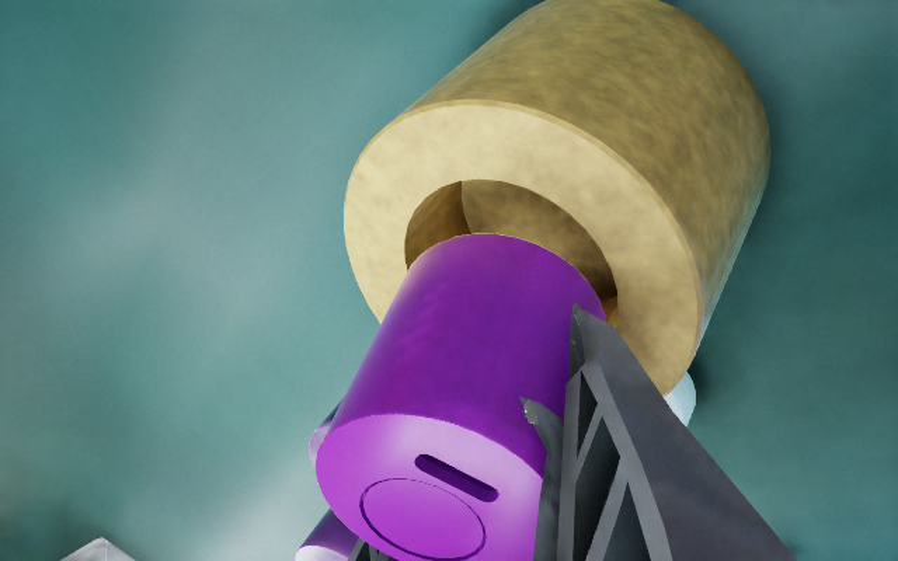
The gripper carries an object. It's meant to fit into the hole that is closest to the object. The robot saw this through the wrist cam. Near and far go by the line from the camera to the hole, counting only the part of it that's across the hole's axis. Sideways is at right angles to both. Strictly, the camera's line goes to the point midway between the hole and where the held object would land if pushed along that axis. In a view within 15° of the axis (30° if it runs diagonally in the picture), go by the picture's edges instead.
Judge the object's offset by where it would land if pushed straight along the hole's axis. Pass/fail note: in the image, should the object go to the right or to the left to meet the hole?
To the left

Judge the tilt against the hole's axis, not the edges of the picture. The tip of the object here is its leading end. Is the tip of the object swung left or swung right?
It's swung left.
